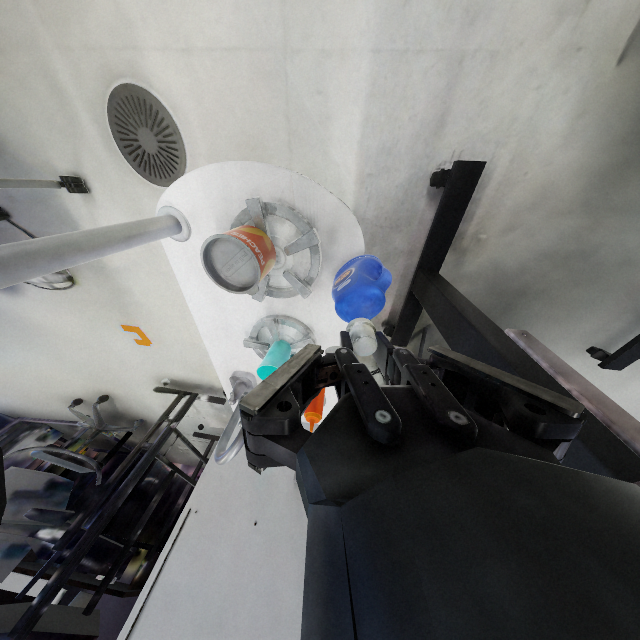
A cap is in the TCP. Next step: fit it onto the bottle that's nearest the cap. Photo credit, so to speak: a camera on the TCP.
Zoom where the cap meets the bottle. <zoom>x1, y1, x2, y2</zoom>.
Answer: <zoom>310, 270, 410, 370</zoom>
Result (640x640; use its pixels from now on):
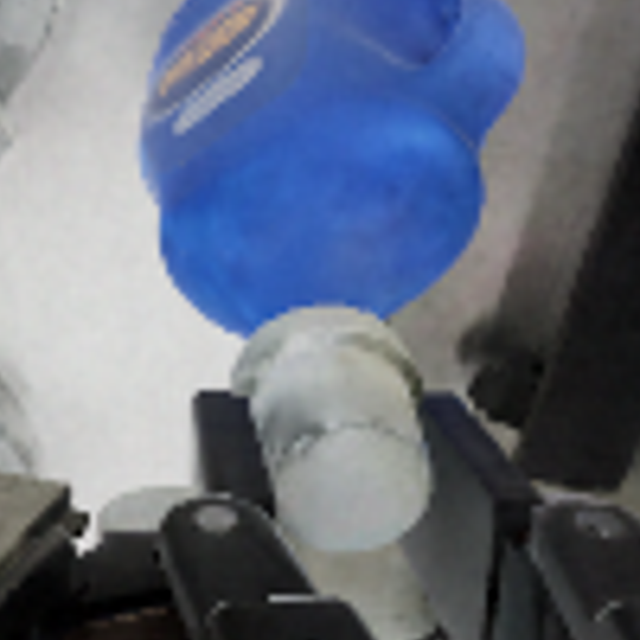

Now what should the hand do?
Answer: Tilt the cap's tail end 6.5° to the left and 6.9° further from the camera, pivoting on its leading end. Shift the cap 3.7 mm to the right. Then push it straight on.

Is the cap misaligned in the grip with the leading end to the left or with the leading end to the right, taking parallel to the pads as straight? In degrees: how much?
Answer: right, 0.8°

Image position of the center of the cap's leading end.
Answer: x=320, y=385

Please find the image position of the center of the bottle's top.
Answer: x=335, y=281

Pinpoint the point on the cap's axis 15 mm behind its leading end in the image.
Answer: x=338, y=445

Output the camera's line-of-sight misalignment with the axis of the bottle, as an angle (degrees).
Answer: 33.6°

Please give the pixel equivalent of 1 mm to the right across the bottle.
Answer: 6.6

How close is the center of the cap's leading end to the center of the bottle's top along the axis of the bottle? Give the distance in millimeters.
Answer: 25.1 mm

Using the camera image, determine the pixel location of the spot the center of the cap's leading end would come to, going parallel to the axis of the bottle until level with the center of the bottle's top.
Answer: x=311, y=285
